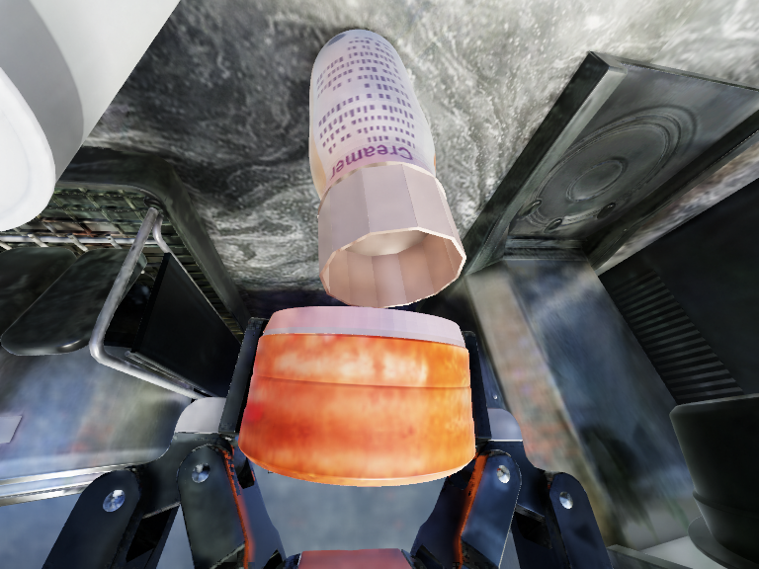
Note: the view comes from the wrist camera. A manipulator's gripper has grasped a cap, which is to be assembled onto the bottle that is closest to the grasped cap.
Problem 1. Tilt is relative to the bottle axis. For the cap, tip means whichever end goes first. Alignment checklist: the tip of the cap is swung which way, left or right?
right
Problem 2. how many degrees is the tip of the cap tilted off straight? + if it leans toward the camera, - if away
+13°
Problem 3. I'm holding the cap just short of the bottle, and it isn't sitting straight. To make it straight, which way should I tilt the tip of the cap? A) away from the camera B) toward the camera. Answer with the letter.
A
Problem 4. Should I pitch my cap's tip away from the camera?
Yes.
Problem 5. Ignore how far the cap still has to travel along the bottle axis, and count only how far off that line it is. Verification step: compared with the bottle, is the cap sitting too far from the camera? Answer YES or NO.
NO
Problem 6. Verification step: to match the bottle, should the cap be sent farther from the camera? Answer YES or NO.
YES
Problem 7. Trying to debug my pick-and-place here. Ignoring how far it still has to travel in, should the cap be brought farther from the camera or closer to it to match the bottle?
Farther
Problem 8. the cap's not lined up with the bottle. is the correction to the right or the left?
to the right
